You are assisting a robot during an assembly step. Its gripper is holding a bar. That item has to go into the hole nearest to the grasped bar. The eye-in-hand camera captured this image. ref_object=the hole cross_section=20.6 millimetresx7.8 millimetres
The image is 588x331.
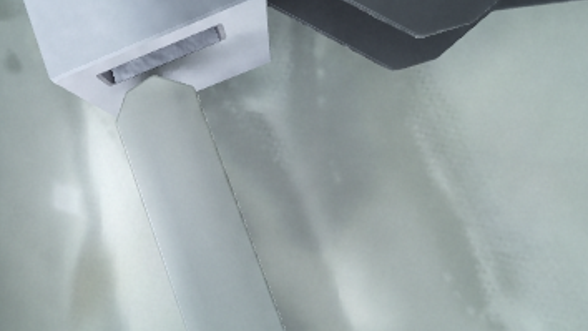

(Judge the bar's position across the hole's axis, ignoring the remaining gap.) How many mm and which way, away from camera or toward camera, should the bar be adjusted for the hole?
3.6 mm toward the camera.

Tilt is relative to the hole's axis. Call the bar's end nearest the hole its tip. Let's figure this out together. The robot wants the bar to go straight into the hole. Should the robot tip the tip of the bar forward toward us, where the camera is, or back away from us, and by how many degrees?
Forward toward us, 2 degrees.

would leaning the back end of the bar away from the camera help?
yes

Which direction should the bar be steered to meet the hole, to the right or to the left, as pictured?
It should be steered to the right.

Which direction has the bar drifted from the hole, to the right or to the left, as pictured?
It has drifted to the left.

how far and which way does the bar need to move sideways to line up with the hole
4.3 mm right
